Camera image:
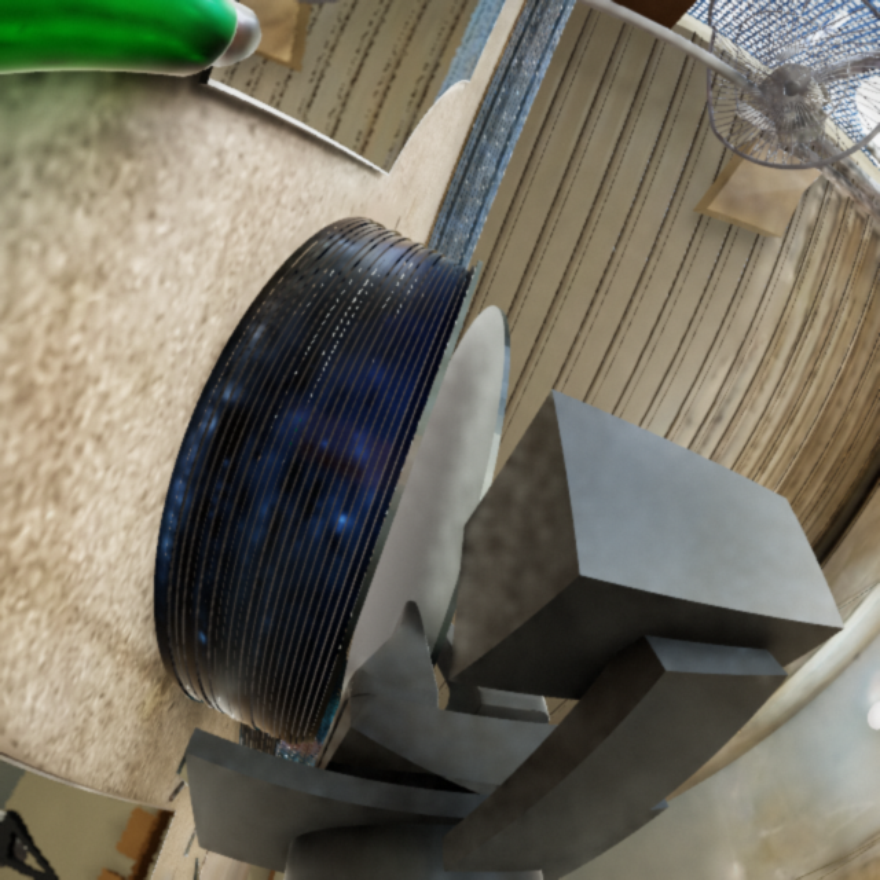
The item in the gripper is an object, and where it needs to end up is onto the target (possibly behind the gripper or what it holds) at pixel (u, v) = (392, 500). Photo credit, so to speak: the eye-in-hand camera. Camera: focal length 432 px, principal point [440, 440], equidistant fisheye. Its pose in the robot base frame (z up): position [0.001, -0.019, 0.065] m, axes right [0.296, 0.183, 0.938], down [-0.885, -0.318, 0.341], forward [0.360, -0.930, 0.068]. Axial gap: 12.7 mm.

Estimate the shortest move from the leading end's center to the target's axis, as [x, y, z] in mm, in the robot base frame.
[23.5, 3.9, 0.0]
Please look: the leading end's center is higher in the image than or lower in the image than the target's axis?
lower
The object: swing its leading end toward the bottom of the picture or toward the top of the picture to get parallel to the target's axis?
up
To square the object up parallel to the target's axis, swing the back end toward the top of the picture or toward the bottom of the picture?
down
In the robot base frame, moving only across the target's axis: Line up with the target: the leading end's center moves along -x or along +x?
+x
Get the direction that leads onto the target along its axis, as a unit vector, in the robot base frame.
[0.00, 0.00, -1.00]
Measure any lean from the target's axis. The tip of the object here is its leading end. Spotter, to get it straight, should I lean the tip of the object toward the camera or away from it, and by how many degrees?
Away from the camera, 4°
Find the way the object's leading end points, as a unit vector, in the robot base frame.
[-0.04, 0.06, -1.00]
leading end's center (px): [399, 542]
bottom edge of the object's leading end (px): [334, 746]
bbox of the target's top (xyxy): [312, 261, 483, 741]
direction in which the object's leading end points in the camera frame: [-0.93, -0.33, -0.14]
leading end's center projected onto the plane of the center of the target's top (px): [380, 535]
